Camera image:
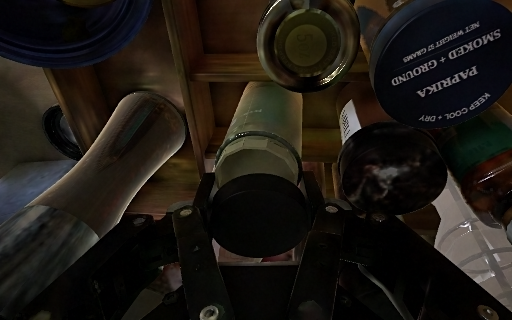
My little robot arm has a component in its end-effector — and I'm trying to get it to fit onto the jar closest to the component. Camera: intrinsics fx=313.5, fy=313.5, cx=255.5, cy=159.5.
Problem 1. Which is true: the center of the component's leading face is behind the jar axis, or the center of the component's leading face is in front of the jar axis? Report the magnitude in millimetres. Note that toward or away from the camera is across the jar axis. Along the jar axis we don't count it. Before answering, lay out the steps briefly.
Leading end at (258, 210), jar at (255, 181)
Gap along the axis ≈ 7.8 mm
Pushed straight on, it lands at (260, 200)
Its miss has a component of 17.6 px away from the viewer
Scale that way ≈ 1.41 px/mm
Offset = 17.6 / 1.41 = 12.5 mm
Answer: 12.5 mm behind
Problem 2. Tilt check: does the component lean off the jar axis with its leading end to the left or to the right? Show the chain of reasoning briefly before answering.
Leading end at (258, 210)
10 mm back along its center line: (259, 224)
If it were straight, that would be at (256, 224)
The difference has a component of 2.8 px to the right
At about 2.0 px/mm, that's 2.8 / 2.0 = 1.4 mm
Its back end leans asin(1.4 / 10) = 8° that way, so its leading end points to the left
Answer: left
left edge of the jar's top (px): (214, 173)
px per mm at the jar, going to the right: 1.9
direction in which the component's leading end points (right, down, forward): [-0.01, -0.59, 0.81]
